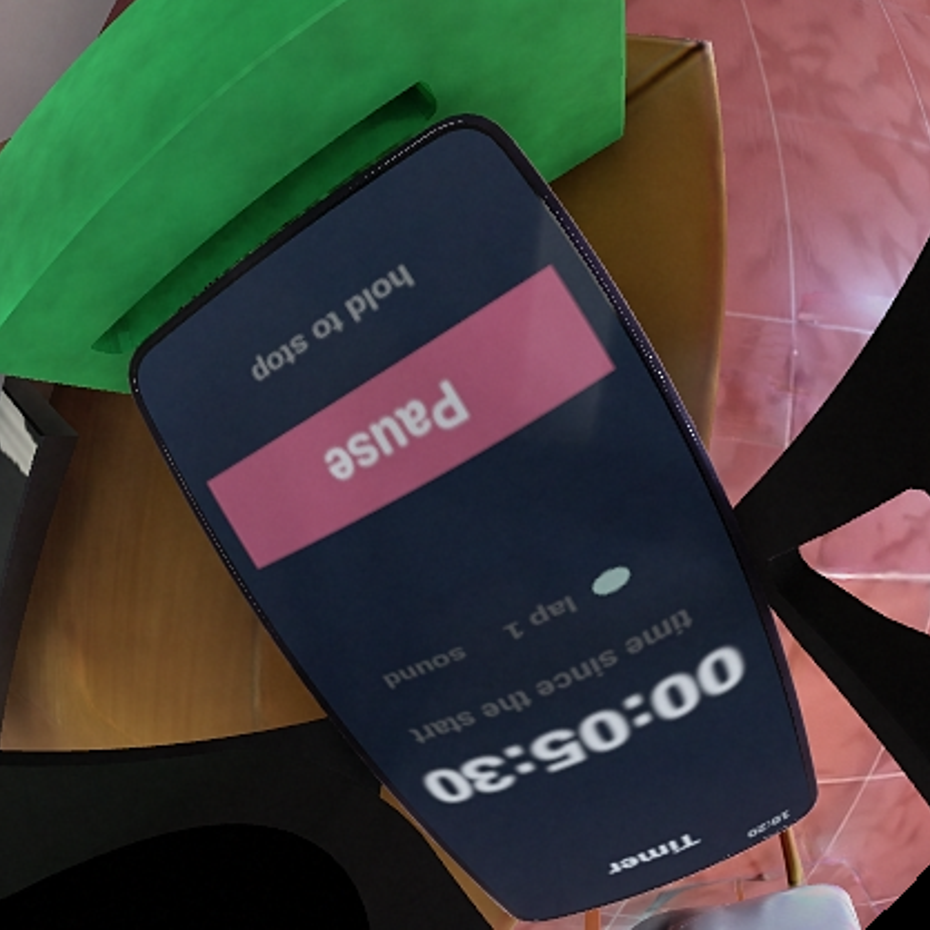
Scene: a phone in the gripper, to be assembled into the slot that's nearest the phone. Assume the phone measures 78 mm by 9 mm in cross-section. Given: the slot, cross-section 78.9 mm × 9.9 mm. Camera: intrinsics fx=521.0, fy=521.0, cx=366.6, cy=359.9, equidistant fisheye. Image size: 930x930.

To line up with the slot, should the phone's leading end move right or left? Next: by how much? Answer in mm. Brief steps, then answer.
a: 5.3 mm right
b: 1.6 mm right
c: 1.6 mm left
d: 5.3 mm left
Leading end at [281, 237], slot at [244, 232]
Gap along the axis ≈ 5.6 mm
Pushed straight in, it lands at [270, 213]
Its miss has a component of 31.0 px right
Scale that way ≈ 5.83 px/mm
Offset = 31.0 / 5.83 = 5.3 mm
Final answer: d
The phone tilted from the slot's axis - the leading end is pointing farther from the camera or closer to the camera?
Closer
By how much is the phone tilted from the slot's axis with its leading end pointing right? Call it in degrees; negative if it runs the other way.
-5
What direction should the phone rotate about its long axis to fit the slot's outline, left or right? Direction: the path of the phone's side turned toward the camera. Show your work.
Across its leading end, its midline runs from [137, 353] to [462, 113]
Matched to the slot, that would run from [141, 352] to [462, 109]
So it's rolled about 2° right
Final answer: Left
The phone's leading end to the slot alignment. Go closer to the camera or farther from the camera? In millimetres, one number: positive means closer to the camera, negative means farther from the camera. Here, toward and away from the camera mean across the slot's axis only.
-1.7
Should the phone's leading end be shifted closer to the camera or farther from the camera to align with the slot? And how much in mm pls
1.7 mm farther
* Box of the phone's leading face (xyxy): [128, 107, 463, 353]
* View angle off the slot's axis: 52°
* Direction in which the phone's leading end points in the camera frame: [-0.51, -0.85, 0.12]
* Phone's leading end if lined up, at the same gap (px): [255, 256]
